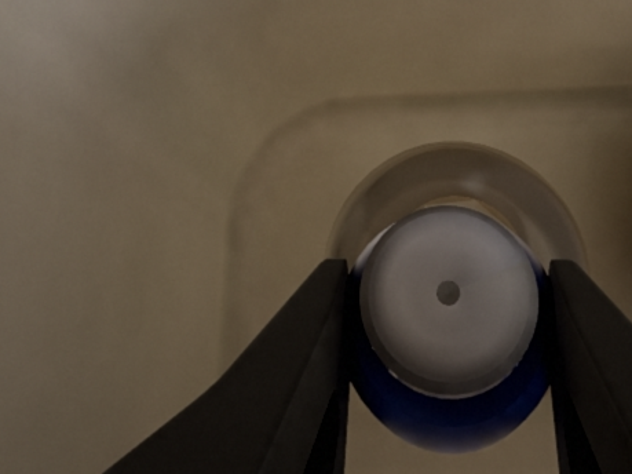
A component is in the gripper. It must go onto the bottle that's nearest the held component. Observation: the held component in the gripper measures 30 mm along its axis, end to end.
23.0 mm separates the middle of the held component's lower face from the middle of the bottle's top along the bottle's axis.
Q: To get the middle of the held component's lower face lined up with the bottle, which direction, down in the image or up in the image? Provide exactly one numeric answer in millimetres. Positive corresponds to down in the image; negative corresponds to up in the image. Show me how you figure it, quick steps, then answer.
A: Leading end at [448, 337], bottle at [457, 266]
Gap along the axis ≈ 23.0 mm
Pushed straight on, it lands at [448, 333]
Its miss has a component of 67.0 px down in the image
Scale that way ≈ 6.84 px/mm
Offset = 67.0 / 6.84 = 9.8 mm
Final answer: -9.8
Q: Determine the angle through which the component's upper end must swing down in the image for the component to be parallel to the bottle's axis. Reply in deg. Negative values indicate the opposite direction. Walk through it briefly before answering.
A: Leading end at [448, 337]
30 mm back along its center line: [448, 293]
If it were straight, that would be at [449, 347]
The difference has a component of 54.1 px up in the image
At about 10.82 px/mm, that's 54.1 / 10.82 = 5.0 mm
Its upper end leans asin(5.0 / 30) = 10° that way, so its leading end points down in the image
Final answer: +10
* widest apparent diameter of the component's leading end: 219 px
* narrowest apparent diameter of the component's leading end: 200 px
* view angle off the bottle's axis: 2°
